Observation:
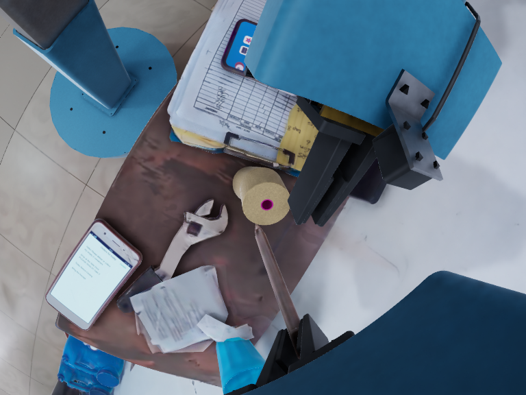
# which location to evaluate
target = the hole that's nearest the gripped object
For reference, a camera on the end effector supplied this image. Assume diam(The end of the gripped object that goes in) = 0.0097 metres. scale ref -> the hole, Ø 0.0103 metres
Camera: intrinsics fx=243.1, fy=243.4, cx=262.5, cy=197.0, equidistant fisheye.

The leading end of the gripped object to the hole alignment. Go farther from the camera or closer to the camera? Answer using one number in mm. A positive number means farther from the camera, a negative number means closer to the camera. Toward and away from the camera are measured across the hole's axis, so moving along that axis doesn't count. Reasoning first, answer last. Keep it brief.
Leading end at (256, 223), hole at (267, 204)
Gap along the axis ≈ 9.6 mm
Pushed straight in, it lands at (254, 218)
Its miss has a component of 10.0 px farther from the camera
Scale that way ≈ 0.84 px/mm
Offset = 10.0 / 0.84 = 11.9 mm
So: -11.9
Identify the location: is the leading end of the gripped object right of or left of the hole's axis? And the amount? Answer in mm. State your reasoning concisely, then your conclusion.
Leading end at (256, 223), hole at (267, 204)
Gap along the axis ≈ 9.6 mm
Pushed straight in, it lands at (254, 218)
Its miss has a component of 15.4 px left
Scale that way ≈ 0.99 px/mm
Offset = 15.4 / 0.99 = 15.6 mm
So: left, 15.6 mm
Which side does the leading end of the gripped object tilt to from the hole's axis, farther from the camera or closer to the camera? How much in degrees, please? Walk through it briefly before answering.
If it were straight, the gripped object would be seen about 34° from end-on
It's seen about 35° from end-on
Its rear end leans 35 - 34 = 1° farther from the camera, so its leading end points closer to the camera
So: closer, 1°
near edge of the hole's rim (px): (265, 200)
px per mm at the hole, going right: 1.0
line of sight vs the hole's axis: 31°
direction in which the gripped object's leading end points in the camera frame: [-0.22, -0.46, 0.86]
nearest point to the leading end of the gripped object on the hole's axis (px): (268, 209)
